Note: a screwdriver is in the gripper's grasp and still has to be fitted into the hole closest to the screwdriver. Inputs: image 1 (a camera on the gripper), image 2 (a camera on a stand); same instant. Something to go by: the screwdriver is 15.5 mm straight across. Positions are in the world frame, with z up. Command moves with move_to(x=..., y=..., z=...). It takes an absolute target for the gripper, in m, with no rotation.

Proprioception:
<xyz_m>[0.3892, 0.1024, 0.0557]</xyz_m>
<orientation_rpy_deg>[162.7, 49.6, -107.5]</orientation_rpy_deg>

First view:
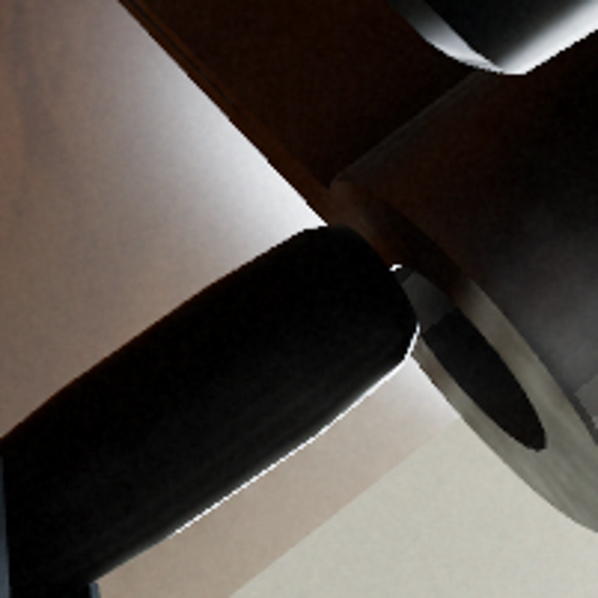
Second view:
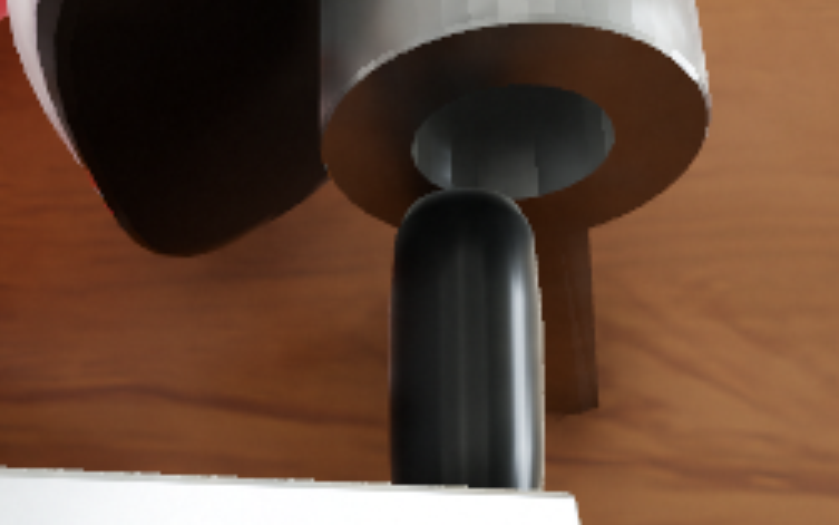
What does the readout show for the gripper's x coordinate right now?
0.3892

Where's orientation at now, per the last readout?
[162.7, 49.6, -107.5]

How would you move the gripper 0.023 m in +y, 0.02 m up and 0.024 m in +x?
move_to(x=0.4132, y=0.1254, z=0.0757)
